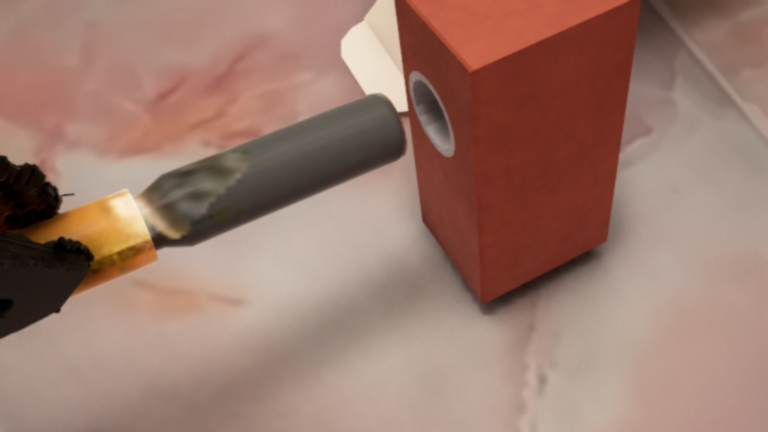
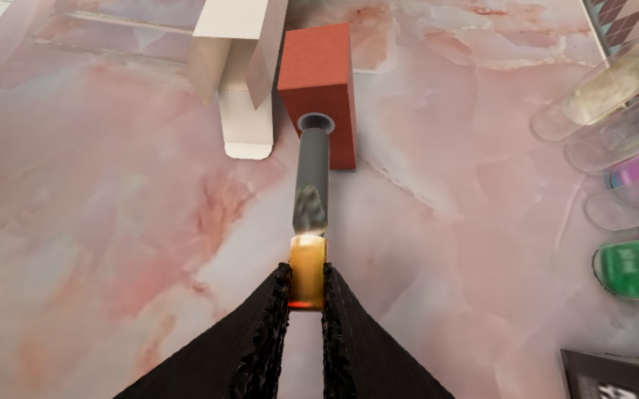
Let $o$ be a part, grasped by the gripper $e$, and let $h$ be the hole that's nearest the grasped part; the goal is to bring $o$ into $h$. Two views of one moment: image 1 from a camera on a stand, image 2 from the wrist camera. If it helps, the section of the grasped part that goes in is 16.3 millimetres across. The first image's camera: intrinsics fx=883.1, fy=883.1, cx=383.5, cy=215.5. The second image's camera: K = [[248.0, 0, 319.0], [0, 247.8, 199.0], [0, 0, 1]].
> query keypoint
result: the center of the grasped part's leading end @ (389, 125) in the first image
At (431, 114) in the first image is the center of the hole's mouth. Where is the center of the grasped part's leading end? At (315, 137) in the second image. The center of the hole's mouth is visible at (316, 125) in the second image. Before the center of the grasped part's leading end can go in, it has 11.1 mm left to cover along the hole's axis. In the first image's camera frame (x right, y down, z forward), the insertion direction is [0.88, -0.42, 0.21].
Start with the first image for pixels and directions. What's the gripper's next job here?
Swing the part's rear end 2 deg toward the bottom of the picture and 7 deg further from the camera, pivoting on its leading end. Shift the part 1.7 mm toward the bottom of the picture and 3.2 mm further from the camera. Then guide it straight in.

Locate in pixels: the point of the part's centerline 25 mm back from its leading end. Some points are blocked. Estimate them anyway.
(290, 164)

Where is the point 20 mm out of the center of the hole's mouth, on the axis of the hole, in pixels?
(355, 149)

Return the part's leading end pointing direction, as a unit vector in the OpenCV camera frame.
[0.87, -0.38, 0.32]

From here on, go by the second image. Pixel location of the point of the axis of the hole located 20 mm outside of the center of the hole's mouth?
(313, 155)

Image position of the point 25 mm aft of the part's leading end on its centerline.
(312, 176)

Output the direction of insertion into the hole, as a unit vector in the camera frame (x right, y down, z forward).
[0.06, -0.93, 0.35]

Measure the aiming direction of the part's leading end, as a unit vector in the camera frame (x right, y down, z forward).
[0.04, -0.89, 0.46]

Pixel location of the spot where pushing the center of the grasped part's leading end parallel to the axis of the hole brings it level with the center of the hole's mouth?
(316, 121)

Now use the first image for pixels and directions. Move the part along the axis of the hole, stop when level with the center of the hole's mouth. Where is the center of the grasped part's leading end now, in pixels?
(432, 106)
